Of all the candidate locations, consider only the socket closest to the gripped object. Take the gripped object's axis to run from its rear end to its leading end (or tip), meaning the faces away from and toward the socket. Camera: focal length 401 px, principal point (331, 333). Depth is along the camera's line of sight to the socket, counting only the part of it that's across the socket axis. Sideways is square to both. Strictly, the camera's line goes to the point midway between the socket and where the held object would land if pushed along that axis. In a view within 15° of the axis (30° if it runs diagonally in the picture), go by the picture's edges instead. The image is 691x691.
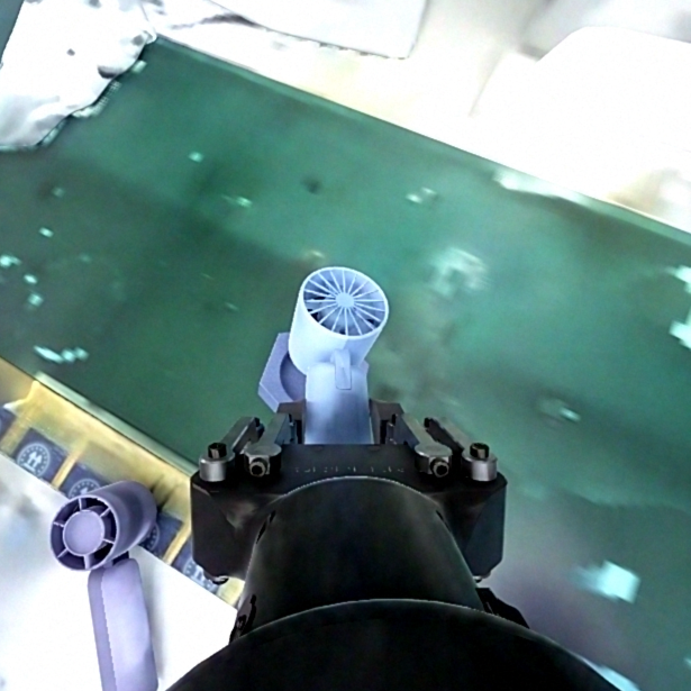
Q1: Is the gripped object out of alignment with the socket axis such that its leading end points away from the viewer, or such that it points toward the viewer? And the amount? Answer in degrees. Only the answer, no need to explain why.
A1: Toward, 8°
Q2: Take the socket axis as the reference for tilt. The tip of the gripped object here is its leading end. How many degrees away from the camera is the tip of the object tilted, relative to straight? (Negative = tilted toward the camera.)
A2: -8°
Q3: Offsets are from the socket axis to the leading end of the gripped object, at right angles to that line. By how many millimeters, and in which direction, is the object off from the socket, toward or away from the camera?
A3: 5.4 mm away from the camera
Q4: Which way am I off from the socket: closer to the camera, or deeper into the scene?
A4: Deeper into the scene.
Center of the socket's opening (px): (317, 373)
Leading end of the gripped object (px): (325, 349)
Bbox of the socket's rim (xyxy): [279, 339, 353, 410]
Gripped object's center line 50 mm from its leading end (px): (343, 305)
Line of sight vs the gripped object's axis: 35°
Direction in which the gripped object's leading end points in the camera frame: [-0.23, 0.56, 0.80]
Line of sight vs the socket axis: 23°
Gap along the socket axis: 31.6 mm
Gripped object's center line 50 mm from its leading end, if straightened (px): (341, 315)
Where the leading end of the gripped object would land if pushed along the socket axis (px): (317, 366)
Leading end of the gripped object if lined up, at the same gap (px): (324, 357)
